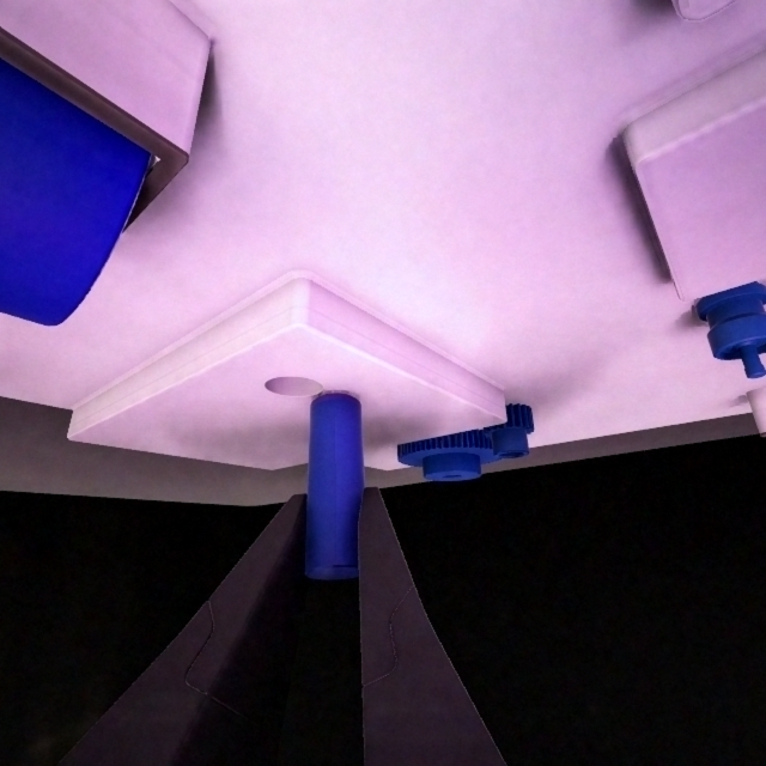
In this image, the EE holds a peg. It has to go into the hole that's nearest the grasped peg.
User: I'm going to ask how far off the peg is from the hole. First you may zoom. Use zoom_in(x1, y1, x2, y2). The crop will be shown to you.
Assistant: zoom_in(180, 320, 500, 640)
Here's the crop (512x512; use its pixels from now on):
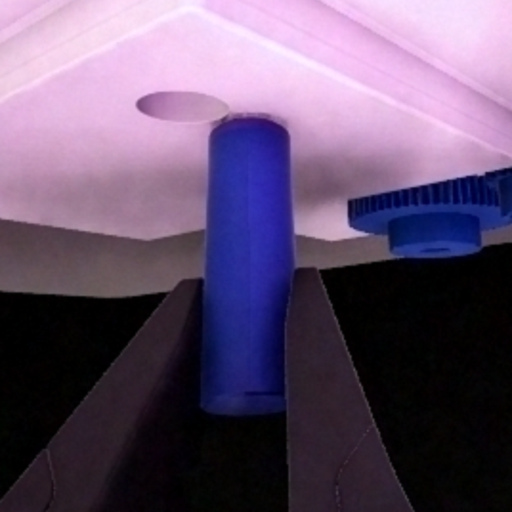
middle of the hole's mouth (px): (183, 108)
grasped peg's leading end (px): (249, 137)
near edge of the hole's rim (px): (181, 91)
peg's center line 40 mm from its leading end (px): (250, 345)
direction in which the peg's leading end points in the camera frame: [-0.07, -0.82, 0.56]
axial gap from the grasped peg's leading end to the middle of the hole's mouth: 2.9 mm
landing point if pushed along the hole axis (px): (249, 124)

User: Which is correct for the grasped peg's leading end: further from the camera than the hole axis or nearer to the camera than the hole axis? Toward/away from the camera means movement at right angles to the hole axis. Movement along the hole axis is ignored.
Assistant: further

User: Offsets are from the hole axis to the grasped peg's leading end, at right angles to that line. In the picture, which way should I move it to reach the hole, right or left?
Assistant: left

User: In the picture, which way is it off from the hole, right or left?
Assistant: right

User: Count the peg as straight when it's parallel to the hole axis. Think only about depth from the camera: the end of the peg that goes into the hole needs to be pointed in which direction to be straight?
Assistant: Toward the camera

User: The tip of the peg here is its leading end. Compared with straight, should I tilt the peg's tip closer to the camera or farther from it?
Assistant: Closer to the camera.
